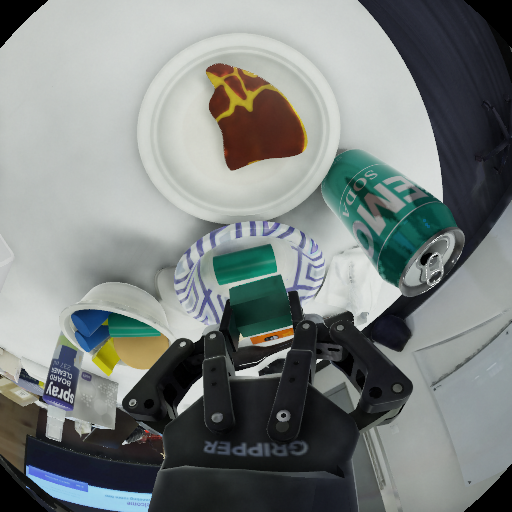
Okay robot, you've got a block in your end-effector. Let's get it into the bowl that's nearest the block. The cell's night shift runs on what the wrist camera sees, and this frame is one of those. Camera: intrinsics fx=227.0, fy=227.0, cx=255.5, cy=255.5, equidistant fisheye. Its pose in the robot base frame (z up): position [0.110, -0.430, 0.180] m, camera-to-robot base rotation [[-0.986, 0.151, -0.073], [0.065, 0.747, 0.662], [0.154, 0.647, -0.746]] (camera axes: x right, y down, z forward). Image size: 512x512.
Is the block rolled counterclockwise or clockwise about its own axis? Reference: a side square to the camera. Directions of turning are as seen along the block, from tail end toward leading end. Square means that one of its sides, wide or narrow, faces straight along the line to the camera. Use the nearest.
Counterclockwise

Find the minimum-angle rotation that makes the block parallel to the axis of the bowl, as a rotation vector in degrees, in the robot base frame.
[-1, -1, 0]

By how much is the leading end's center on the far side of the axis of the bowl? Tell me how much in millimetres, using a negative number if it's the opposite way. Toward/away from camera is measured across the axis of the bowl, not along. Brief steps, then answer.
Leading end at (258, 286), bowl at (253, 289)
Gap along the axis ≈ 22.3 mm
Pushed straight in, it lands at (254, 268)
Its miss has a component of 20.6 px closer to the camera
Scale that way ≈ 0.72 px/mm
Offset = 20.6 / 0.72 = 28.6 mm
Final answer: -28.6

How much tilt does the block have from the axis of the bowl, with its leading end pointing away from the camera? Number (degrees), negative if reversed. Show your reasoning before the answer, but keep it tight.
If it were straight, the block would be seen about 49° from end-on
It's seen about 49° from end-on
Its tail end leans 49 - 49 = 0°
Final answer: 0

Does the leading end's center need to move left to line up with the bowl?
Yes

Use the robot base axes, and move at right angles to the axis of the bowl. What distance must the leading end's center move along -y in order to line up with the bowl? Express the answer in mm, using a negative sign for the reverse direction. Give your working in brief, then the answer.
Move right ≈ -5.5 mm, along [-1.00, -0.07, 0.00]
Move farther from the camera ≈ 28.5 mm, along [-0.07, 1.00, 0.00]
y: -5.5 × -0.07 + 28.5 × 1.0 = 28.9 mm
Final answer: -28.9

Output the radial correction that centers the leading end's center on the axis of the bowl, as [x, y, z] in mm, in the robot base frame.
[3.7, 28.8, 0.0]

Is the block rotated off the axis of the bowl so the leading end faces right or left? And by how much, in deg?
Right, 1°

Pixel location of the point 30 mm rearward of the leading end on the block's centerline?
(264, 316)

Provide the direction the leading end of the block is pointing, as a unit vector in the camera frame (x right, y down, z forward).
[-0.14, -0.64, 0.75]

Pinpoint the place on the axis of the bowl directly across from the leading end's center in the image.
(256, 307)

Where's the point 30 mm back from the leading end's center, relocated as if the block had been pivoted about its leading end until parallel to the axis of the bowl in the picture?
(265, 316)
